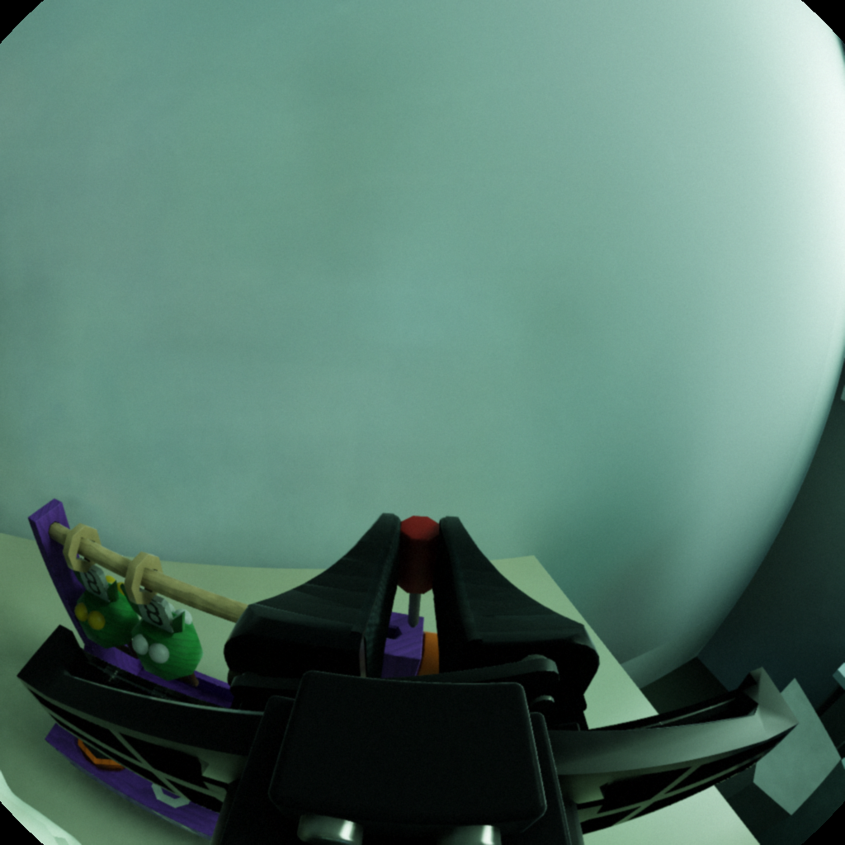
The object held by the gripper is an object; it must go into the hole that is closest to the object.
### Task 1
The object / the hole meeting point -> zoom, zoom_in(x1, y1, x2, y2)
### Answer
zoom_in(360, 560, 460, 660)
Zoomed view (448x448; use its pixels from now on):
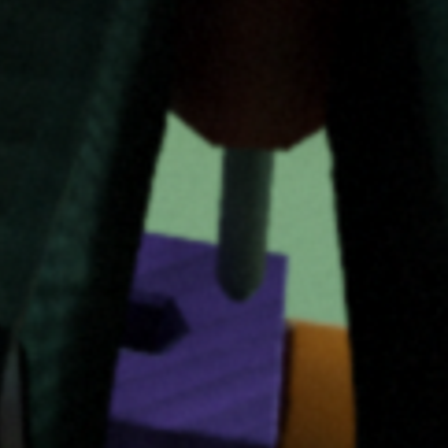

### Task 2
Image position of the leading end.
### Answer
(238, 294)

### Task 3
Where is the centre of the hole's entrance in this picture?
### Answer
(141, 321)

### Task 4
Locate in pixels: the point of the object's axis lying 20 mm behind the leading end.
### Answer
(249, 134)

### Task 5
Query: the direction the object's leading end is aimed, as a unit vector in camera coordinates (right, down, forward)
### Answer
[-0.06, 0.93, 0.36]

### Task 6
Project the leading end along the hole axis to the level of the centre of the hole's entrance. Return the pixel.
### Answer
(232, 319)

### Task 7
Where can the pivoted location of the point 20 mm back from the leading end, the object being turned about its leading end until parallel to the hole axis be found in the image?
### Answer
(280, 133)

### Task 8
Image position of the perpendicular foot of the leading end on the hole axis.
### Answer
(147, 296)

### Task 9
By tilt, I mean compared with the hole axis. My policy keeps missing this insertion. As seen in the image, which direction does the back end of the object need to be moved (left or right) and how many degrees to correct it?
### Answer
Right, 7 degrees

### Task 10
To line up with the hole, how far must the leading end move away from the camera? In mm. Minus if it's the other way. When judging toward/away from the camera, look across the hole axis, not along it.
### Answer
-2.5

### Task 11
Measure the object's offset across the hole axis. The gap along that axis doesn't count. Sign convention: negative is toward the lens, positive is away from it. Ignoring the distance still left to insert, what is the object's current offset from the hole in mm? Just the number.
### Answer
2.5

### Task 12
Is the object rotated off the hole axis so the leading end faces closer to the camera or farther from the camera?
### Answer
farther

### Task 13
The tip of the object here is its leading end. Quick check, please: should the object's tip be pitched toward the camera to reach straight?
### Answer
Yes
